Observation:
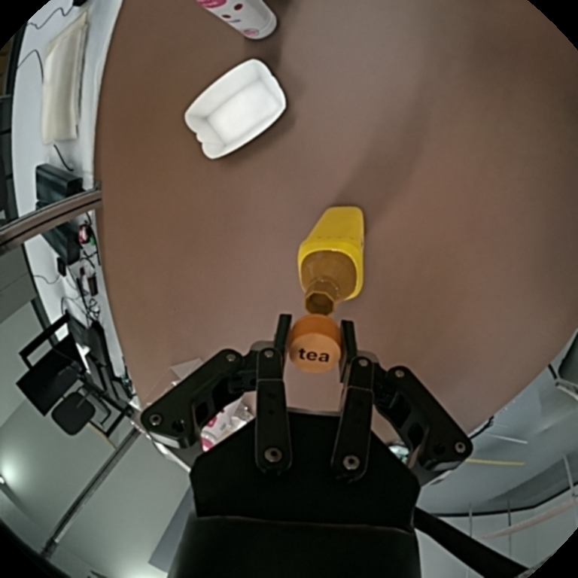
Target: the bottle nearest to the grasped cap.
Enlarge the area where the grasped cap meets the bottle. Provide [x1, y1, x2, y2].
[260, 250, 370, 360]
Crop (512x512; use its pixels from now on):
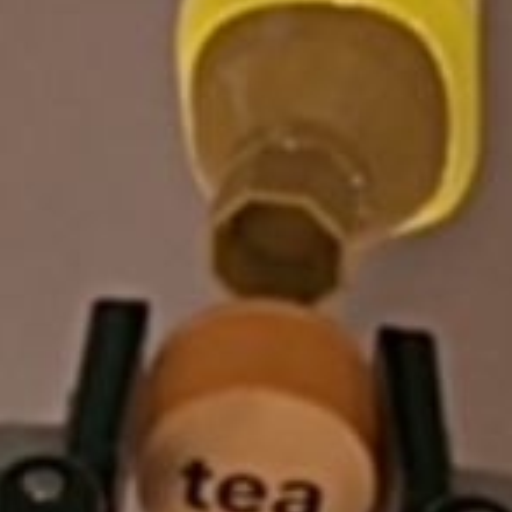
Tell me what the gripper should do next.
Tilt the grasped cap's back end 9° to the left and 5° away from the viewer, pivoting on its leading end. Shift the grasped cap 3.5 mm to the left and 3.2 mm away from the viewer. Then slide it straight on.
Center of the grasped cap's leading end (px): [259, 388]
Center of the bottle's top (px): [276, 257]
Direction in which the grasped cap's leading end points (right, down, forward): [0.11, -0.46, 0.88]
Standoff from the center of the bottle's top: 35.7 mm
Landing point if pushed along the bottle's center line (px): [301, 248]
